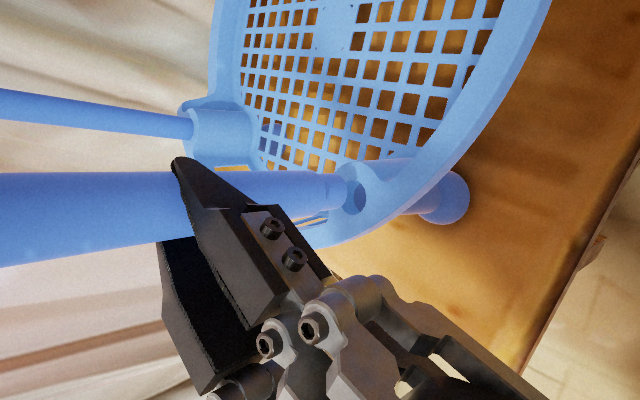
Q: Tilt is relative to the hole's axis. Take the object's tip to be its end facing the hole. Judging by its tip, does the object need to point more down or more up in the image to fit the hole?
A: down

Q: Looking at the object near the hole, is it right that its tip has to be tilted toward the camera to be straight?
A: Yes

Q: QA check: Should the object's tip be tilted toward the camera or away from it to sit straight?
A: The tip should be tilted 7° toward the camera.

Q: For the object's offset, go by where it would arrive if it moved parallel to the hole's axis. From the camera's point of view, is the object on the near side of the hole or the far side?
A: The near side.

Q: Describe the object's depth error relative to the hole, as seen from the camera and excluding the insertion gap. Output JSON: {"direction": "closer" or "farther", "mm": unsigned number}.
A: {"direction": "closer", "mm": 1.7}

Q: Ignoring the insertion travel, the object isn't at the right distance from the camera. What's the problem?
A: It's too close to the camera.

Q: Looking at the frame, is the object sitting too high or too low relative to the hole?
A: Too high

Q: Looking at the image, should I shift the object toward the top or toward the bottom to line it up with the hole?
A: Shift it toward the bottom of the image.
